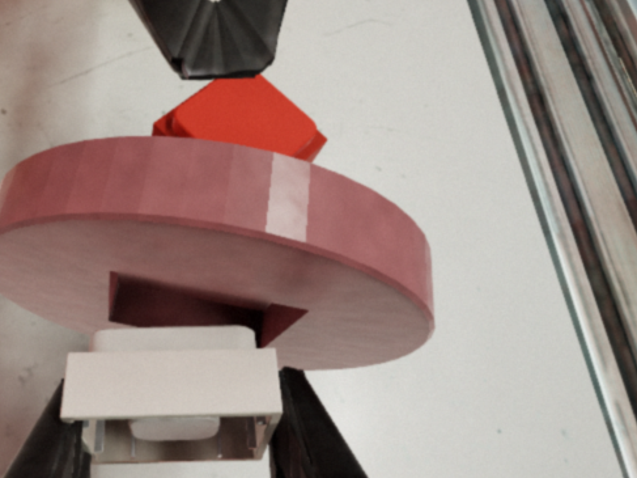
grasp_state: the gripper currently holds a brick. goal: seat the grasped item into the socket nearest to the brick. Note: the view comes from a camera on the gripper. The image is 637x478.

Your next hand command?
Swing the brick's tail end 10° left and 9° farther from the camera, pivoting on its leading end. Roll it 9° clockwise, as seen from its tail end. Move the brick 2.7 mm right. Then guide it straight in.
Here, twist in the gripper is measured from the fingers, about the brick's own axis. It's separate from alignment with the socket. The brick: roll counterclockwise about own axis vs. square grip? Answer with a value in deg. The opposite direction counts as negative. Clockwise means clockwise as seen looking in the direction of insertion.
2
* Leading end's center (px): (174, 356)
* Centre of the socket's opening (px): (195, 316)
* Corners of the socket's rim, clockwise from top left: (109, 270), (309, 310), (260, 350), (108, 321)
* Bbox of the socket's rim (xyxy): [108, 270, 309, 350]
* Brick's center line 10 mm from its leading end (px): (174, 414)
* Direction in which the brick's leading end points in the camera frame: [-0.02, -0.79, 0.61]
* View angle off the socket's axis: 75°
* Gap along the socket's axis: 7.7 mm
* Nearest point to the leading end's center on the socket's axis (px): (189, 358)
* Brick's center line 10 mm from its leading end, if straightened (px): (164, 415)
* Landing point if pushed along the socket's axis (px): (181, 314)
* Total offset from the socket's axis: 2.7 mm
